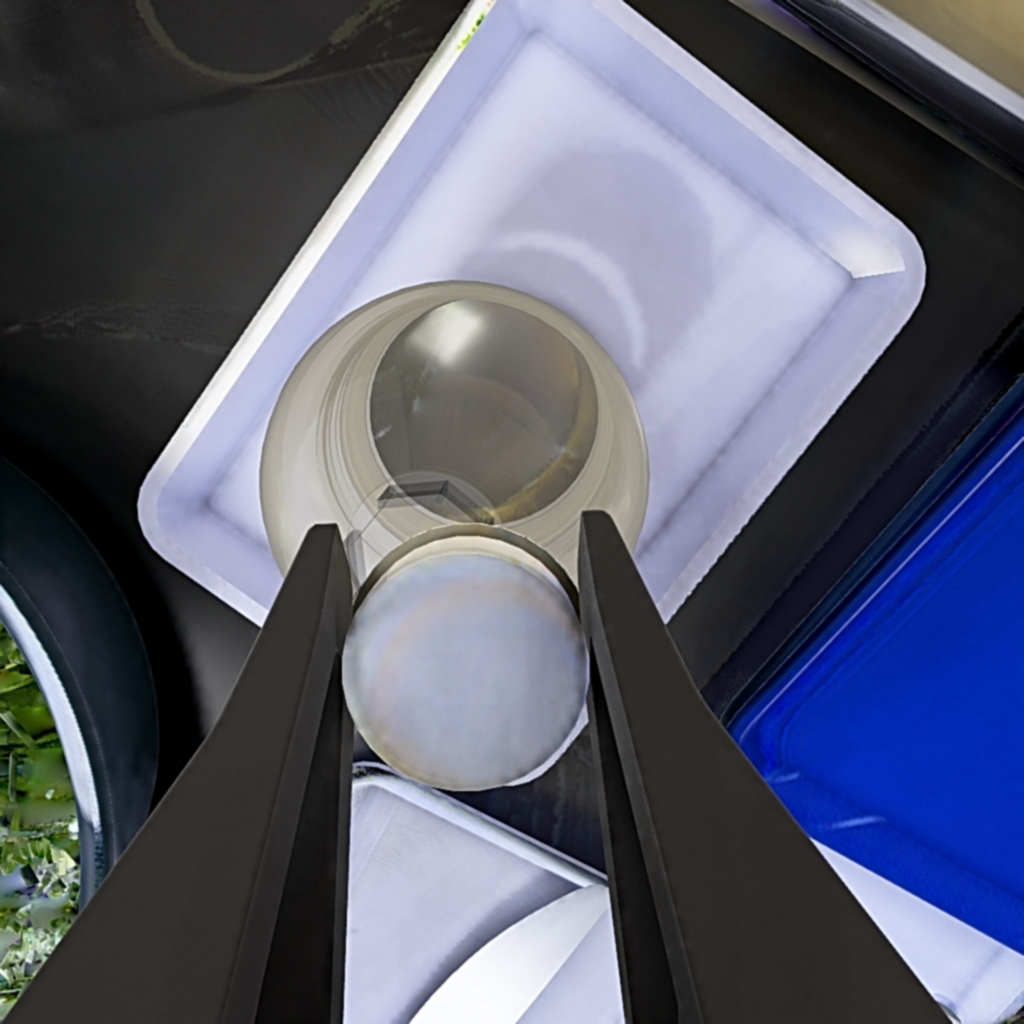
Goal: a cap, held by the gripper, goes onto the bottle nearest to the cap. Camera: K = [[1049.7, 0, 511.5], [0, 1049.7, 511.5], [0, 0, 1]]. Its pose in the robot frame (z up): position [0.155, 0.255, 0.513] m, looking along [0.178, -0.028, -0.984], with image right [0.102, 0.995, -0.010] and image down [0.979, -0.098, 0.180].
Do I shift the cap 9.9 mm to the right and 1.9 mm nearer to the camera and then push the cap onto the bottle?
No. That move goes the wrong way. Tilt the cap's tail end 6 degrees further from the camera, pivoting on its leading end. Shift the cap 9.9 mm to the left and 1.9 mm nearer to the camera. Then slide it straight on.
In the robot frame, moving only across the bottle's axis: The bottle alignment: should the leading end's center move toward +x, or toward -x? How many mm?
5.4 mm -x
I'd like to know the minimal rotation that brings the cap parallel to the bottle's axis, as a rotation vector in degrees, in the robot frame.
[2, 6, 0]
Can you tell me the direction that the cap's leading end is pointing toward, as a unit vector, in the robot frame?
[0.10, -0.04, -0.99]
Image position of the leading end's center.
(469, 643)
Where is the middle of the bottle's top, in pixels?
(417, 572)
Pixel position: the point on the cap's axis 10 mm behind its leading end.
(467, 658)
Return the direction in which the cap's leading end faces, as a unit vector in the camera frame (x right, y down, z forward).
[-0.02, -0.07, 1.00]
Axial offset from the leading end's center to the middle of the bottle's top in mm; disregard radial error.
Can't tell exactly from nearly end-on: roughly 18 to 36 mm. A side view would settle it.
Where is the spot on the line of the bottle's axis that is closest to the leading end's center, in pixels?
(401, 610)
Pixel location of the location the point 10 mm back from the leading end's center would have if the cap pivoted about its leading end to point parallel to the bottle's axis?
(465, 667)
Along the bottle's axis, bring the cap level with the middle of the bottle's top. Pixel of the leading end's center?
(475, 601)
